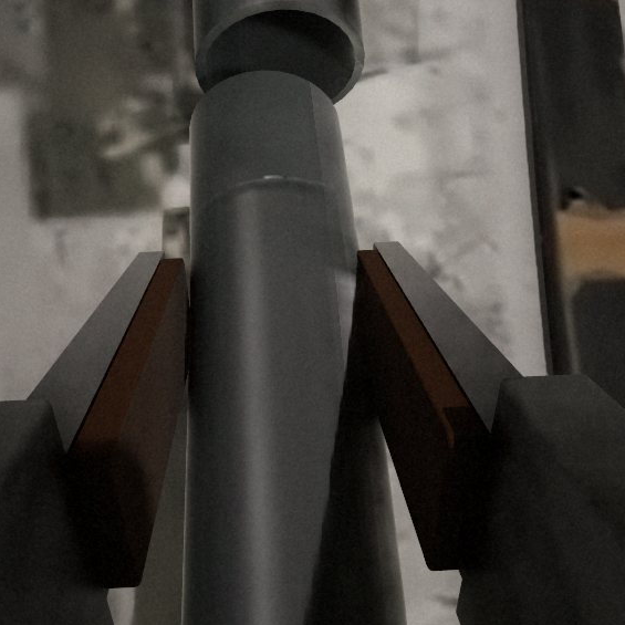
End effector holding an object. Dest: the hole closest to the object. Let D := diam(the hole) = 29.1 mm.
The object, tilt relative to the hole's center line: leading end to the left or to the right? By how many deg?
1° right
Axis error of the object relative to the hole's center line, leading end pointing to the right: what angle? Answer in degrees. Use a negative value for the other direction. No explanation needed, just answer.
1
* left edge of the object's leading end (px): [190, 140]
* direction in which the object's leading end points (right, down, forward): [-0.04, -0.91, 0.40]
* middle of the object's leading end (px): [265, 136]
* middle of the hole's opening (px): [279, 68]
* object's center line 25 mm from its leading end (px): [270, 252]
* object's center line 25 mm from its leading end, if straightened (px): [273, 268]
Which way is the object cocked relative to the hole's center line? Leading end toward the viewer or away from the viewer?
away
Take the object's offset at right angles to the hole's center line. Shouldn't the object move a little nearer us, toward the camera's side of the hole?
No
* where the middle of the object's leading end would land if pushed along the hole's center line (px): [260, 49]
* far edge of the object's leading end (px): [269, 187]
